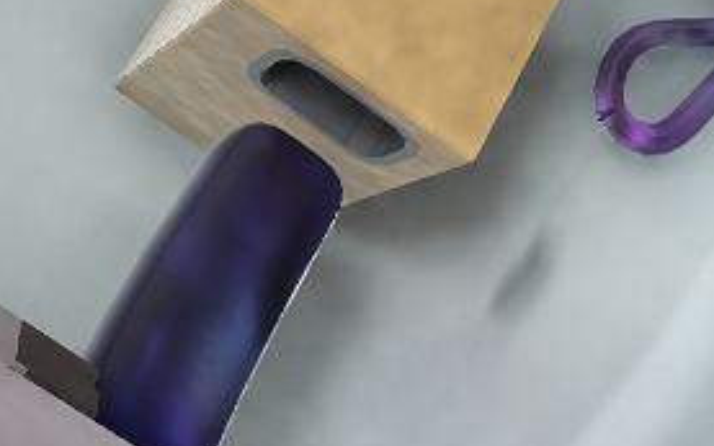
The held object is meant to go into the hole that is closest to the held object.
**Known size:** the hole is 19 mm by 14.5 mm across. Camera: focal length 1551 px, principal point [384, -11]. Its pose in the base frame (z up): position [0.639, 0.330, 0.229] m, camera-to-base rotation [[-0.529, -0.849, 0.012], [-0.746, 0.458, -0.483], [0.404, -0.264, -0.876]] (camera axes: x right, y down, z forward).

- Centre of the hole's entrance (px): [331, 109]
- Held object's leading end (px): [291, 149]
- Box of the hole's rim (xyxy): [260, 59, 406, 157]
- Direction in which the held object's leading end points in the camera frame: [0.43, -0.75, 0.50]
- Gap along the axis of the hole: 7.0 mm
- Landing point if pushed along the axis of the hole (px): [319, 102]
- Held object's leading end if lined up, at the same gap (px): [304, 156]

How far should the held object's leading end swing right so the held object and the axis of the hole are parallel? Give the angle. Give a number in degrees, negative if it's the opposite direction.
0.7

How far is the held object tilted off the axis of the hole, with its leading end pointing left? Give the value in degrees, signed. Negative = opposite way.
0.7

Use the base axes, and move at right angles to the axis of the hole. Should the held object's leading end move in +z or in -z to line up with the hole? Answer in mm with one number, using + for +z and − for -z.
0.5

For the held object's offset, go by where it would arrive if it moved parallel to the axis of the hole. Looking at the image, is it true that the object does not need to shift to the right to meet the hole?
No

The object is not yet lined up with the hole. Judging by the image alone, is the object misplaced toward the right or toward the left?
Toward the left

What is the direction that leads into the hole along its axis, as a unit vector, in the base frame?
[0.42, -0.91, 0.00]

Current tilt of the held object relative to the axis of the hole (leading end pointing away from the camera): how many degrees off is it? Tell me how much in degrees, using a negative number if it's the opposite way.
3.5

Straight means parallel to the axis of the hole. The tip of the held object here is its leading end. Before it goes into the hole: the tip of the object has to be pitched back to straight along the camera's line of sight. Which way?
Toward the lens

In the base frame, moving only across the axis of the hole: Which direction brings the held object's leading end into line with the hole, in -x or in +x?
-x

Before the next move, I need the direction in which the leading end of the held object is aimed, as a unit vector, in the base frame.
[0.41, -0.91, -0.06]
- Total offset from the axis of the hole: 1.8 mm
